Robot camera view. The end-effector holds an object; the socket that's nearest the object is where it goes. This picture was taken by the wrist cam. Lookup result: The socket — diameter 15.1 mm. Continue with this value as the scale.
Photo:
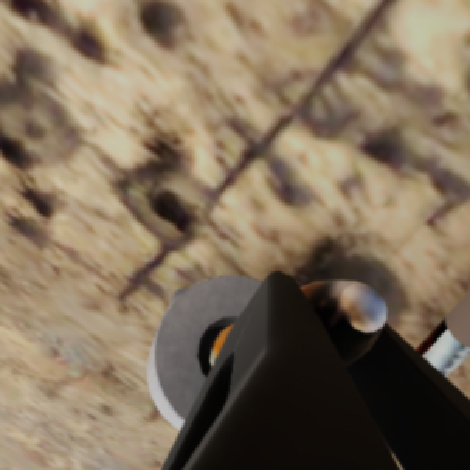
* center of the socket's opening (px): (234, 353)
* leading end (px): (242, 359)
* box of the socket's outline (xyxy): [197, 316, 271, 392]
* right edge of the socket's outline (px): (271, 354)
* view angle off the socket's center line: 12°
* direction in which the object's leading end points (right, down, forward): [-0.30, 0.37, 0.88]
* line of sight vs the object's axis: 20°
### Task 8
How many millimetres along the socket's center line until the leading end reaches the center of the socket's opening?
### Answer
Can't tell exactly from nearly end-on: probably 0 to 10 mm. A look from the side would settle it.
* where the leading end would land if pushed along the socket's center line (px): (237, 362)
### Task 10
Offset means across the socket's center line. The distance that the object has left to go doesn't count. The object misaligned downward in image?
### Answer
Yes
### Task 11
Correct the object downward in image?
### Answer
No
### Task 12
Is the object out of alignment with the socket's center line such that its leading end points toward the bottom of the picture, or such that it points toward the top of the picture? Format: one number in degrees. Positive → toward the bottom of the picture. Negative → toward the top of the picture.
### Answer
1
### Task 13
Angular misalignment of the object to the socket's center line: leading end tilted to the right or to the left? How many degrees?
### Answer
left, 9°
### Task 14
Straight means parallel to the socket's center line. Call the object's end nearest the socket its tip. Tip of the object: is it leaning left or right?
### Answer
Left.
